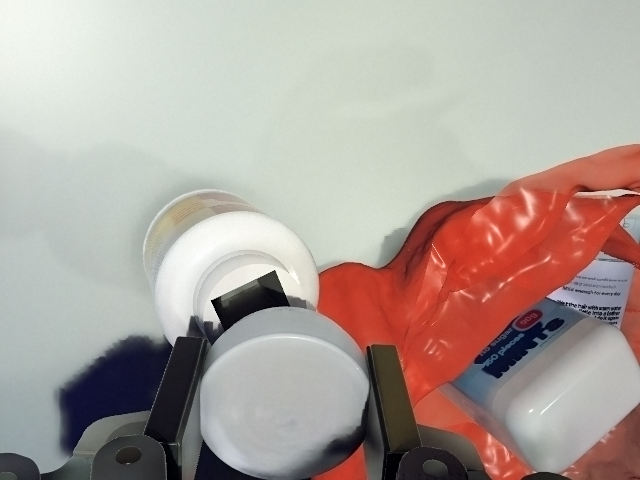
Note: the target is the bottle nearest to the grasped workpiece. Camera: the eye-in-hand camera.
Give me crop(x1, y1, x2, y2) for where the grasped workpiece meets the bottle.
crop(110, 180, 410, 480)
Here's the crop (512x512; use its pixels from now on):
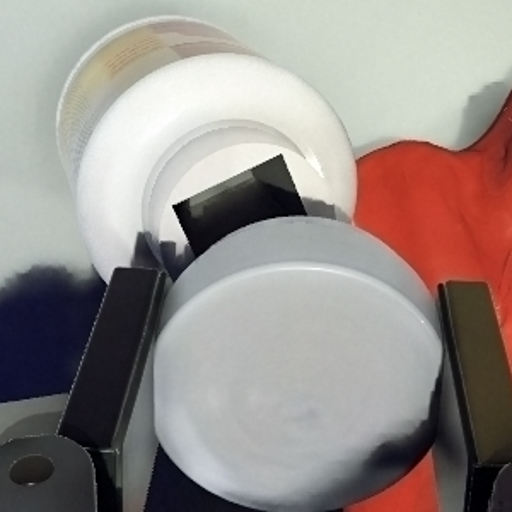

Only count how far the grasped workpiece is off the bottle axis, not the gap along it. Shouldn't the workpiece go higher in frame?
Yes

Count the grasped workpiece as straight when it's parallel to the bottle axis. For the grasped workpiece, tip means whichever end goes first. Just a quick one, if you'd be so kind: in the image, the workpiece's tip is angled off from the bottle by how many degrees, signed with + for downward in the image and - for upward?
-10°

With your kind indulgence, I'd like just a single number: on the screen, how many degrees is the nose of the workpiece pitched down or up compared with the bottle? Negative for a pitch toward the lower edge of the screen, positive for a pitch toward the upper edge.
+10°

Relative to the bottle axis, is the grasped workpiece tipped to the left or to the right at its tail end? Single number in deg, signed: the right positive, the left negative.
-16

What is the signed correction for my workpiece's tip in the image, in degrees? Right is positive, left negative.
-16°

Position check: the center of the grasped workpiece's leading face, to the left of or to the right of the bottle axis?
left

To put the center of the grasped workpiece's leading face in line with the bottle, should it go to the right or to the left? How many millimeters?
right, 2 mm

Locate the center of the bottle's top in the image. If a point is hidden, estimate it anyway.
(250, 230)

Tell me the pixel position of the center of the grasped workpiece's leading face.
(299, 327)

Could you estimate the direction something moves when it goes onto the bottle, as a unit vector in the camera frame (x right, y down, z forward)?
[-0.33, -0.20, 0.92]

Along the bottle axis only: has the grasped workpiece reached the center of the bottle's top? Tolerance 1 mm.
no

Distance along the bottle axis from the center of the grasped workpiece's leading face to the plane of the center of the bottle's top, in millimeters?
38 mm

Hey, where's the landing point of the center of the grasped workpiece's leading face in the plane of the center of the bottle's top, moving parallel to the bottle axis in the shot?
(240, 243)

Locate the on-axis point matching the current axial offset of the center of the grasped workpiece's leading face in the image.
(311, 311)
